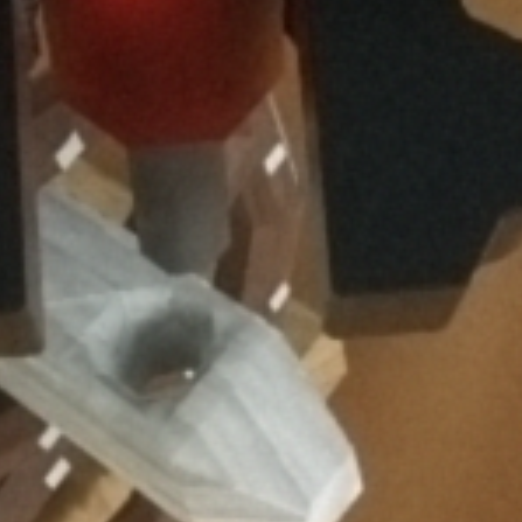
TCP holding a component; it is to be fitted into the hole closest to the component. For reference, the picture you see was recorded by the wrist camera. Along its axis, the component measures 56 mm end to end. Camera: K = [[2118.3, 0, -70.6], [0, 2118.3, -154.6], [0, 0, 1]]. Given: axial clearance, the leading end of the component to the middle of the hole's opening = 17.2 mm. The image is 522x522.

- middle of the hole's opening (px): [152, 343]
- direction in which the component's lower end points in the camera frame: [0.14, 0.60, 0.79]
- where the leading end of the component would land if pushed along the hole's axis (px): [222, 376]
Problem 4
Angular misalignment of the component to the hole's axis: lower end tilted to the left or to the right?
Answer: left
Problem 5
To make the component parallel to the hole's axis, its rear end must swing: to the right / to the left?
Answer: left
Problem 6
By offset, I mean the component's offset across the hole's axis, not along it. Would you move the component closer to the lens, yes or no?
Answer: No
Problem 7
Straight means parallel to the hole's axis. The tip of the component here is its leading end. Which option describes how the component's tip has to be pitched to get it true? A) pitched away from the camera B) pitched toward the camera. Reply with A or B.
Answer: B
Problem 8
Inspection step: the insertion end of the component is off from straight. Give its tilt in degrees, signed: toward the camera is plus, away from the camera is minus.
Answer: -6°
